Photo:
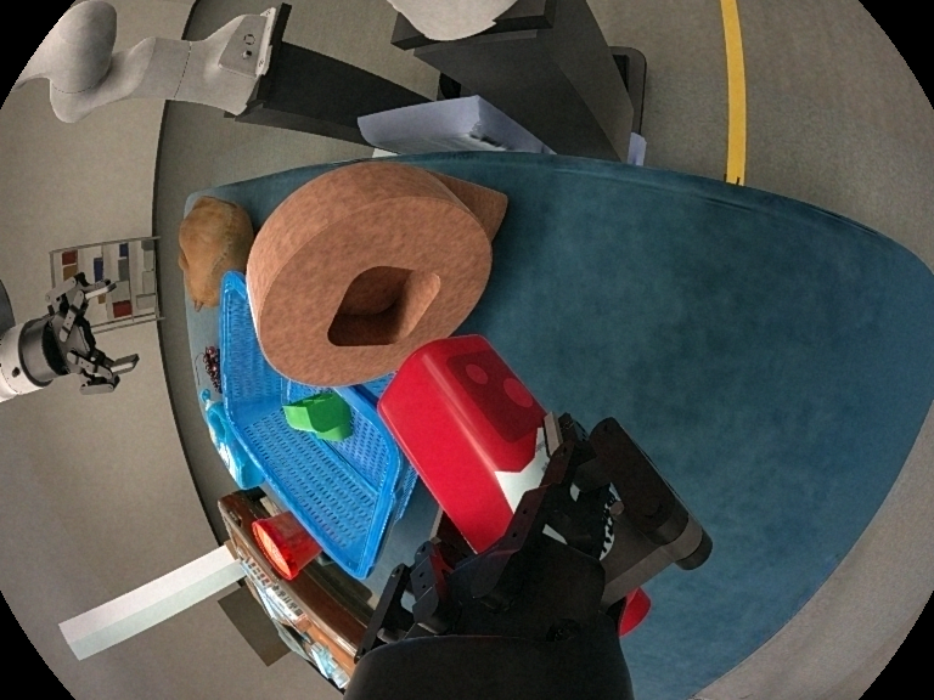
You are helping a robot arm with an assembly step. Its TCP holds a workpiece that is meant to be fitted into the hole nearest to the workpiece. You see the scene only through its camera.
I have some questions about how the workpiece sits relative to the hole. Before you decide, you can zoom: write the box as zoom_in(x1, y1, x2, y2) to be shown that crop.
zoom_in(200, 100, 740, 640)
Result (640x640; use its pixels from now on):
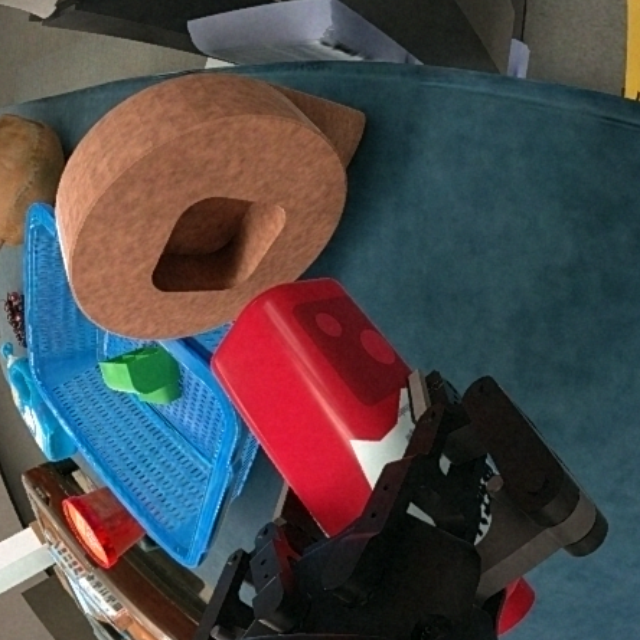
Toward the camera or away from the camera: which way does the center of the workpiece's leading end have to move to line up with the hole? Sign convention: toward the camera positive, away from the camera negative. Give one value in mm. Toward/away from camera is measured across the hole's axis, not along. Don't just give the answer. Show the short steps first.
Leading end at [271, 320], hole at [219, 249]
Gap along the axis ≈ 41.4 mm
Pushed straight in, it lands at [235, 259]
Its miss has a component of 16.2 px away from the camera
Scale that way ≈ 1.15 px/mm
Offset = 16.2 / 1.15 = 14.1 mm
Final answer: 14.1
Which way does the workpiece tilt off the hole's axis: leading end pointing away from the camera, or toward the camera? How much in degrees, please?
4° toward
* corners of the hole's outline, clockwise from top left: [191, 192], [296, 208], [240, 290], [143, 293]
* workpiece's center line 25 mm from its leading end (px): [302, 361]
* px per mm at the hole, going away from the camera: 1.2
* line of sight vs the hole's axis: 53°
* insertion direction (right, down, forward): [-0.51, -0.75, 0.42]
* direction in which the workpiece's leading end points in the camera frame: [-0.59, -0.73, 0.35]
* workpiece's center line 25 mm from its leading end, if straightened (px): [297, 363]
